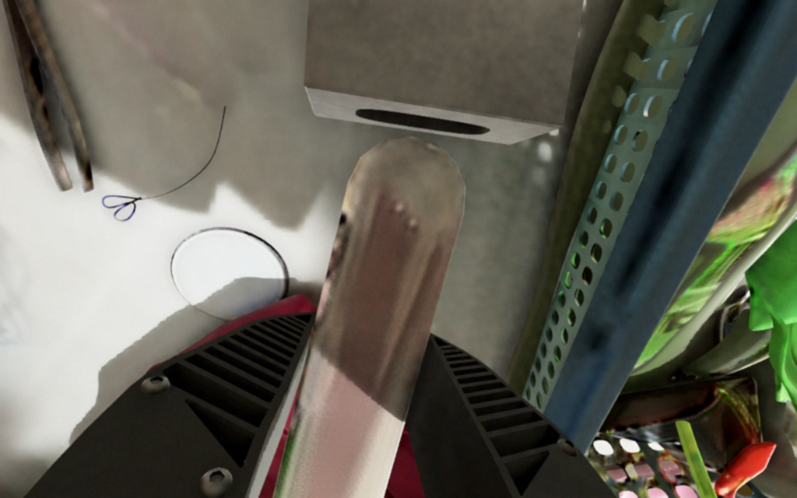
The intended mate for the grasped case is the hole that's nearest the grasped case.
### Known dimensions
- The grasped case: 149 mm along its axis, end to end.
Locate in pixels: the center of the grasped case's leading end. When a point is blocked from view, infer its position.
(422, 140)

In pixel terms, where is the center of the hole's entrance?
(423, 122)

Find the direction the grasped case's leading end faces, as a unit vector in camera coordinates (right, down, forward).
[0.25, -0.96, -0.12]

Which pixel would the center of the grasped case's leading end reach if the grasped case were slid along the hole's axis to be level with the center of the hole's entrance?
(424, 123)

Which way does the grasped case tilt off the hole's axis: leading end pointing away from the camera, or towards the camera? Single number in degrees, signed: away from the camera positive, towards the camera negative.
1

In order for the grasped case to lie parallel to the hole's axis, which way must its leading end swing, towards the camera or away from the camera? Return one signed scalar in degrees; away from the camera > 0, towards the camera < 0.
-1

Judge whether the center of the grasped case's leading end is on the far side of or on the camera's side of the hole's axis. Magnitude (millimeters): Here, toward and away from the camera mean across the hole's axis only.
0 mm
